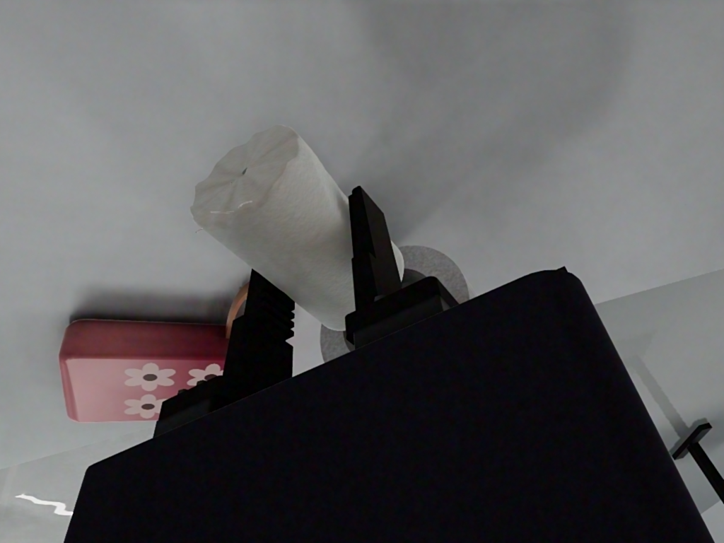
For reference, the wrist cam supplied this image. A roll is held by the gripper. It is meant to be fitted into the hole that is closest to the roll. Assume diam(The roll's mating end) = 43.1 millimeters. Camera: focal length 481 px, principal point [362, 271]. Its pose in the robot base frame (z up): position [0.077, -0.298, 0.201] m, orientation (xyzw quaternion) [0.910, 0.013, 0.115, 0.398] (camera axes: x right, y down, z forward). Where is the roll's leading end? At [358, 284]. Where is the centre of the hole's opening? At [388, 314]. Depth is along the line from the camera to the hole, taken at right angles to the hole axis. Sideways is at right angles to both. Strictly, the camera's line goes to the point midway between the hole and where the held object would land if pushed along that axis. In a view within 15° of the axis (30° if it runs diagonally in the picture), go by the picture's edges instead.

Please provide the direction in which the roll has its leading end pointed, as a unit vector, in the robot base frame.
[0.64, -0.76, 0.10]
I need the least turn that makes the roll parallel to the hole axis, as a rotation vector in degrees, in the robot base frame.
[4, 3, -3]
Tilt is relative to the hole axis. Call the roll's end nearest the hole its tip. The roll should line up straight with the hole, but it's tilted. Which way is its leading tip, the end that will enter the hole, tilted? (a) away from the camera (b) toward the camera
b
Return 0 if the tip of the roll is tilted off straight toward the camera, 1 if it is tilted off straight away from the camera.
0
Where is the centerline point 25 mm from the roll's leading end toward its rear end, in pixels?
[321, 248]
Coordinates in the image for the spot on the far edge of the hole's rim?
[360, 287]
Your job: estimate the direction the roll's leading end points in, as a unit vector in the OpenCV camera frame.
[0.55, 0.55, 0.63]
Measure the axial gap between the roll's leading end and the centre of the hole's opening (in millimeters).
27.2
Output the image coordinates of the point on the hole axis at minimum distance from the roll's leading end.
[358, 284]
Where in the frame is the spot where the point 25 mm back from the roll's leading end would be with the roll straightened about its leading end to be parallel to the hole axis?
[324, 251]
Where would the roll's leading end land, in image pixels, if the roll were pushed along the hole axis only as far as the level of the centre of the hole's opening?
[389, 314]
